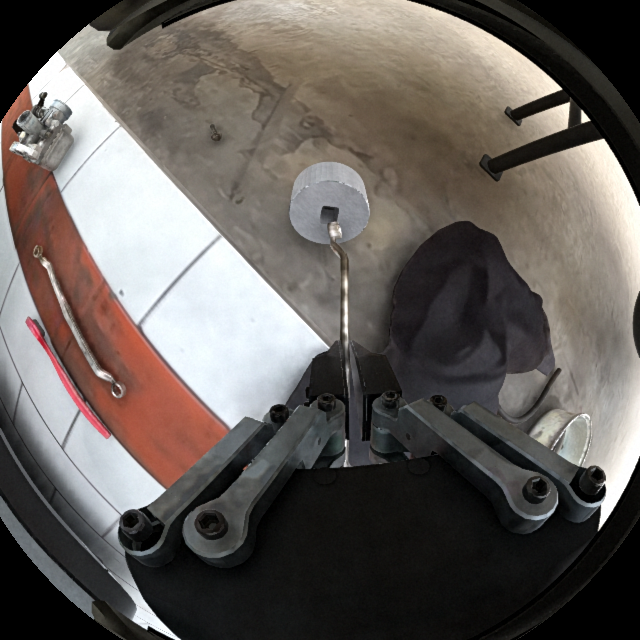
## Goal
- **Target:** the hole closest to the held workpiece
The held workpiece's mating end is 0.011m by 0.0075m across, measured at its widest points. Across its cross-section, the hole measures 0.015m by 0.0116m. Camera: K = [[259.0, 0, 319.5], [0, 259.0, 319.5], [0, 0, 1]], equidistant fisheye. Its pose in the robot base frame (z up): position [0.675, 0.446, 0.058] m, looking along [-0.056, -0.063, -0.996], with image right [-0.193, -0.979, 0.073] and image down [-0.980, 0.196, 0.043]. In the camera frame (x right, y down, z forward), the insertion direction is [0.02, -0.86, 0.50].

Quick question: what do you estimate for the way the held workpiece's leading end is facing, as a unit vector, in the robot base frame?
[0.93, -0.21, -0.29]
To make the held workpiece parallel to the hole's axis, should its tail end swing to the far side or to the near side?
near side
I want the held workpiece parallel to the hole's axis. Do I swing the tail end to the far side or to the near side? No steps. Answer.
near side
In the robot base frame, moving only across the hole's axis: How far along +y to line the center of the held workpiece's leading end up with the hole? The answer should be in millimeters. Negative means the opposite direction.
2.8
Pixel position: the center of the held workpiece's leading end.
(333, 223)
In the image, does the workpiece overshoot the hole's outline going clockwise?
No.
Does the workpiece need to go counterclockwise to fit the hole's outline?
No
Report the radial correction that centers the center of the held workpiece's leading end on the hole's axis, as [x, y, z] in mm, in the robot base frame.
[0.4, 2.8, -0.5]
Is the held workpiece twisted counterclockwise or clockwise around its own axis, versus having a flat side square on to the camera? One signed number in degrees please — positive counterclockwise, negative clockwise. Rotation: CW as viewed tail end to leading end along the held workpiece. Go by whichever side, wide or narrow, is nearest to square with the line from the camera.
13
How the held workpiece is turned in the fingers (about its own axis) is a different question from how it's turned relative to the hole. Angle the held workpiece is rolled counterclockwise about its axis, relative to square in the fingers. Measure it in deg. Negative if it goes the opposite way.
13
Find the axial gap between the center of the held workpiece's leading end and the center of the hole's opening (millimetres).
8.7 mm
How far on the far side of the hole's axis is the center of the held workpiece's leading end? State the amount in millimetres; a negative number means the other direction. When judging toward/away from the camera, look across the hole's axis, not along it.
-0.2
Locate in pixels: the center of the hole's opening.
(329, 215)
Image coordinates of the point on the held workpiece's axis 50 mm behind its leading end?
(335, 298)
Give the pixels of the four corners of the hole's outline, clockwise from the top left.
(321, 205), (339, 207), (335, 225), (319, 223)
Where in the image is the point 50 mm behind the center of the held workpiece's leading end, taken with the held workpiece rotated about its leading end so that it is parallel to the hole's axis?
(335, 285)
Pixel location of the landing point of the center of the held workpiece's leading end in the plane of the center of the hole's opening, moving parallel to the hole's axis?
(333, 215)
